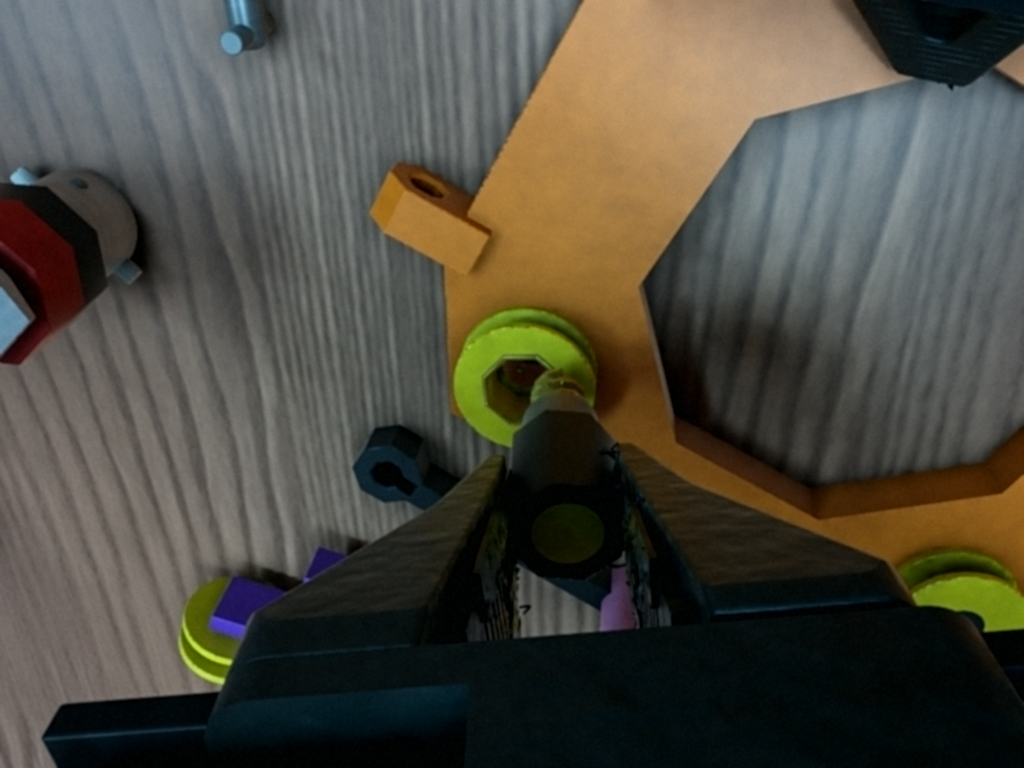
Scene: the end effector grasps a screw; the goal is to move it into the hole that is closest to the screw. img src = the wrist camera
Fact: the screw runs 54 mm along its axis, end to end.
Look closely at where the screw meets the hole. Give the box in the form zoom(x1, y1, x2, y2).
zoom(420, 290, 700, 570)
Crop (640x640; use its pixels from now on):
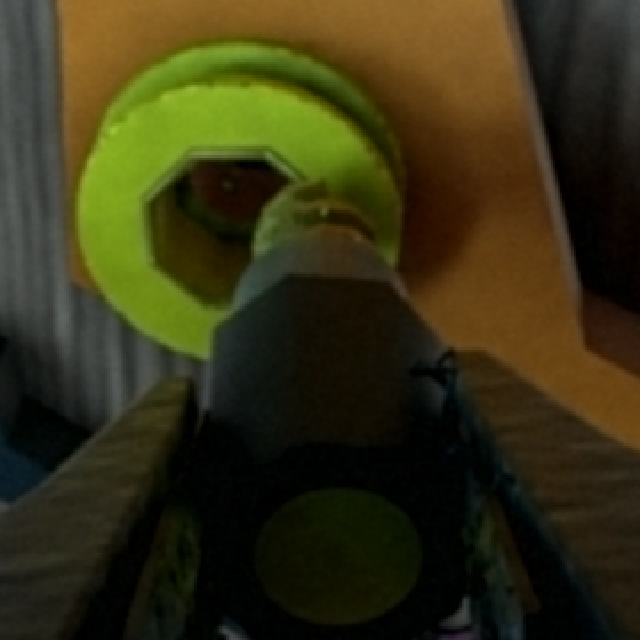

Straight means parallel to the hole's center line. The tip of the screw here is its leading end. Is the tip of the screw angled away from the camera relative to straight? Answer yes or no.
yes

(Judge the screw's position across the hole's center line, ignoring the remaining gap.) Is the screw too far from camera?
No

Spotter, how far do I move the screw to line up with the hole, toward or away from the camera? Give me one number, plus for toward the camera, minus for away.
-6.0 mm

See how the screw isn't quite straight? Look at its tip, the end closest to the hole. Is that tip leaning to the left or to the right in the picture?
Left
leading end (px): [314, 229]
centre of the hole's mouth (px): [236, 232]
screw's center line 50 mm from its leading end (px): [335, 529]
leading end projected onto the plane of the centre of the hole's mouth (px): [319, 197]
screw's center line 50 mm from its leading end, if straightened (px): [263, 550]
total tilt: 7 deg
